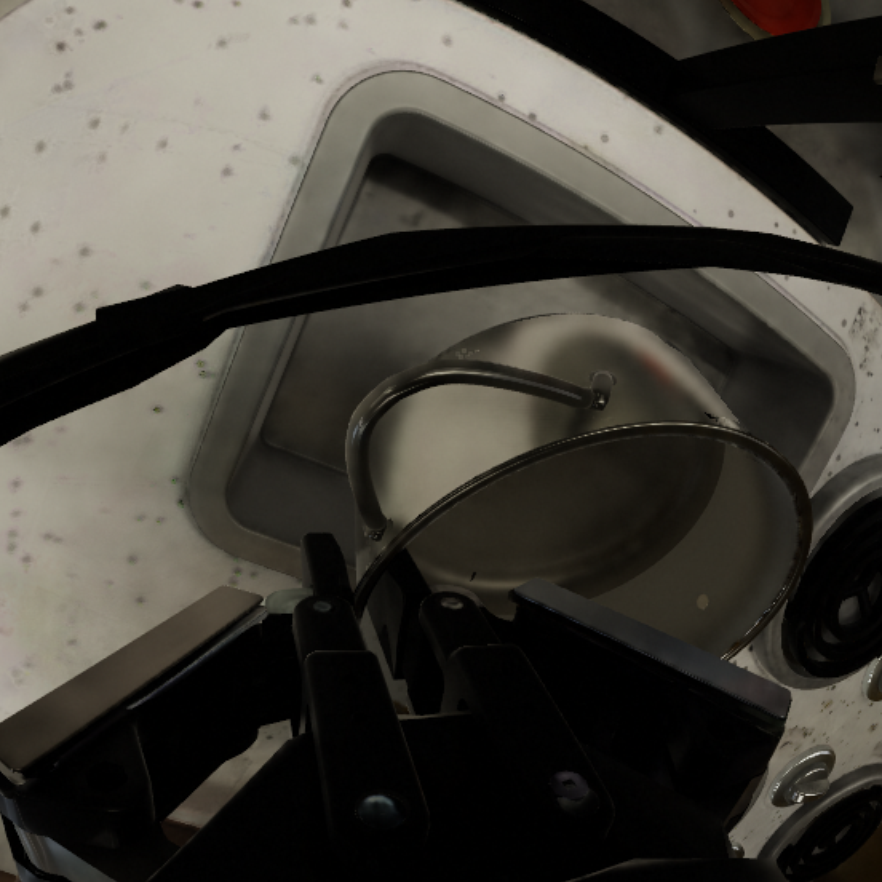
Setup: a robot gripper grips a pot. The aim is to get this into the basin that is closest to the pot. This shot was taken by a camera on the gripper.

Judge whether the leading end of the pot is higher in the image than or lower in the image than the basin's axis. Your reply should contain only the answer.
Higher
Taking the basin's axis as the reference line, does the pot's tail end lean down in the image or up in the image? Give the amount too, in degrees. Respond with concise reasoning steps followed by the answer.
Leading end at (537, 464)
30 mm back along its center line: (561, 535)
If it were straight, that would be at (571, 505)
The difference has a component of 34.2 px down in the image
At about 3.3 px/mm, that's 34.2 / 3.3 = 10.4 mm
Its tail end leans asin(10.4 / 30) = 20° that way, so its leading end points up in the image
Answer: Down, 20 degrees
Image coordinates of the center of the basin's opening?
(575, 443)
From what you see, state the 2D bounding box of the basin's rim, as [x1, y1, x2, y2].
[214, 99, 842, 678]
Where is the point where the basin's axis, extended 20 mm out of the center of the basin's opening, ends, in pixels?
(596, 463)
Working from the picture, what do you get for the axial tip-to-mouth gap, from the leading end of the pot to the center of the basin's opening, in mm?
34.4 mm
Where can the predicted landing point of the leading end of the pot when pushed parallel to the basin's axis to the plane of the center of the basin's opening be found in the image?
(506, 428)
